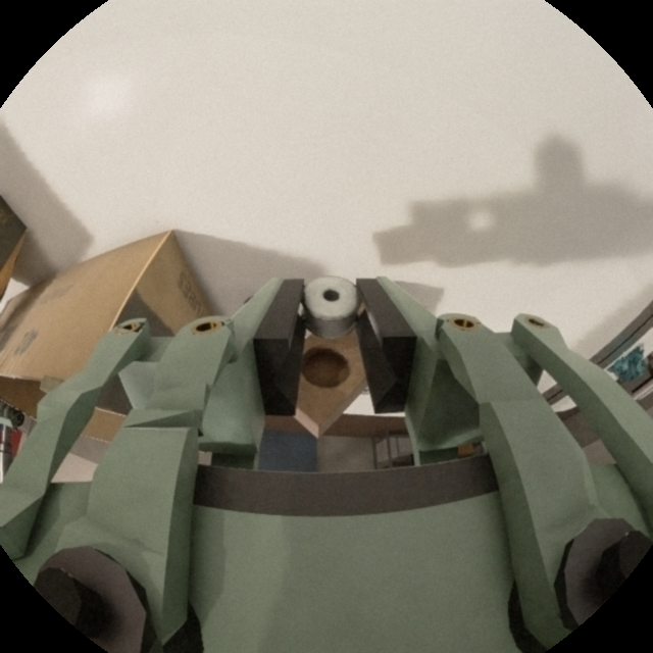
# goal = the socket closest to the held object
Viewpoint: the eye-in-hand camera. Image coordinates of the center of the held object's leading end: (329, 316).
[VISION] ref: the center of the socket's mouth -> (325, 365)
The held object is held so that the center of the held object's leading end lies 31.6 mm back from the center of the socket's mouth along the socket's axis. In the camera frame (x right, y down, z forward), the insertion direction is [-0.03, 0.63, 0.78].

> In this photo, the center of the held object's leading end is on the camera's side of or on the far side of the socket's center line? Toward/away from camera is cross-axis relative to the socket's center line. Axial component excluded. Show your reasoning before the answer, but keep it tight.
Leading end at (329, 316), socket at (325, 365)
Gap along the axis ≈ 31.6 mm
Pushed straight in, it lands at (327, 360)
Its miss has a component of 5.1 px away from the camera
Scale that way ≈ 1.79 px/mm
Offset = 5.1 / 1.79 = 2.8 mm
Final answer: far side
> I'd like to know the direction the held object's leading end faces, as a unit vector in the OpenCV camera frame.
[-0.03, 0.61, 0.79]
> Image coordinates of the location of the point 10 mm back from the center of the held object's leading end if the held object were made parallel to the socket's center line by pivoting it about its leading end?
(331, 297)
